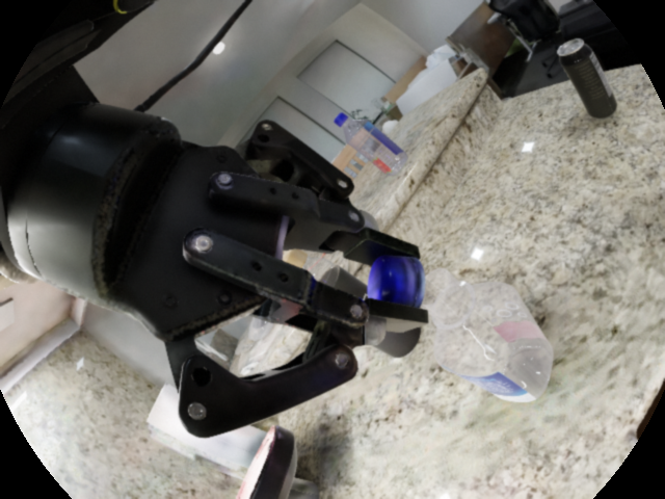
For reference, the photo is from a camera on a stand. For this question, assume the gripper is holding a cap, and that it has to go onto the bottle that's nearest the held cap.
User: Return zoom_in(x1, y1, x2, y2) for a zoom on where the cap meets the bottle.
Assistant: zoom_in(360, 190, 510, 340)
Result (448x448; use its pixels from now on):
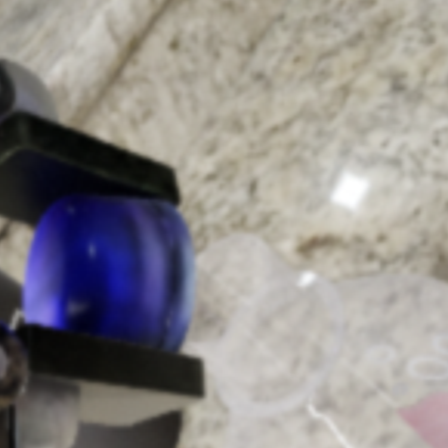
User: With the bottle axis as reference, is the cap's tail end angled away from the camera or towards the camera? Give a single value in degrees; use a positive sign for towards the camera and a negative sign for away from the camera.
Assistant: -2
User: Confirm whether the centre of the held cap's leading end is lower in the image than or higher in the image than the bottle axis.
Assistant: lower
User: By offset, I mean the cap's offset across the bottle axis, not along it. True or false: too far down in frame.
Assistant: True
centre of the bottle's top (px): (216, 290)
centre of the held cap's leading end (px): (153, 288)
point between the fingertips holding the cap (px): (155, 295)
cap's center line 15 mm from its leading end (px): (74, 282)
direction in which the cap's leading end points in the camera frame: [0.98, 0.11, 0.14]
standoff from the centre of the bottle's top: 13 mm
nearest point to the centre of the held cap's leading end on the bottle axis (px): (173, 255)
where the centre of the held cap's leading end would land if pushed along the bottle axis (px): (197, 323)
